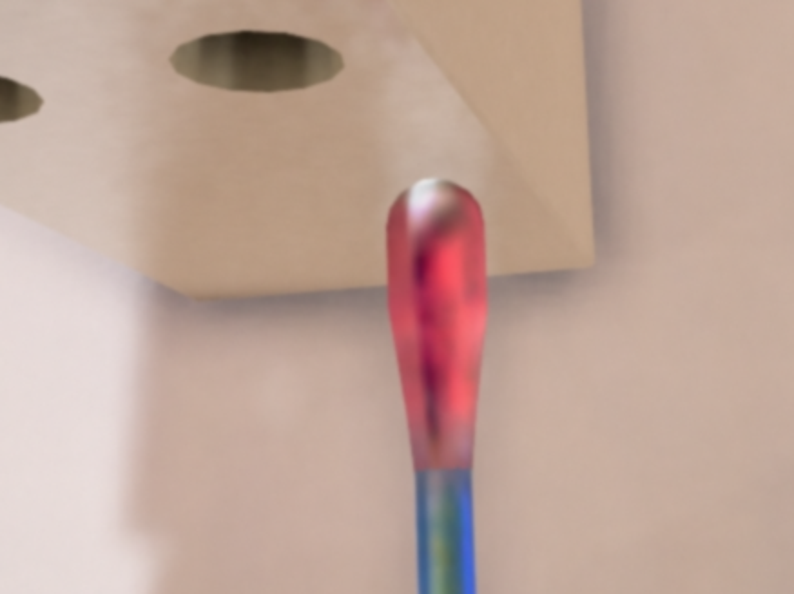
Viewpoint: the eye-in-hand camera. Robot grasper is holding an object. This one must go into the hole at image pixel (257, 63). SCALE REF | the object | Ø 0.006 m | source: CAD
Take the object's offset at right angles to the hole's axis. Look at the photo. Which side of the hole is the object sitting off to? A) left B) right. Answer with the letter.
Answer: B
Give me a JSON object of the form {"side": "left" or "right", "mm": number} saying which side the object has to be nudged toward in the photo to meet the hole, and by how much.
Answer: {"side": "left", "mm": 10.1}
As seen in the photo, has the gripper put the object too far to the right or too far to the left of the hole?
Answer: It has put it too far to the right.
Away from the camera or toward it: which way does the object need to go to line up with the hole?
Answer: toward
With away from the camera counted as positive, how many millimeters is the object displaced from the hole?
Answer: 7.7 mm
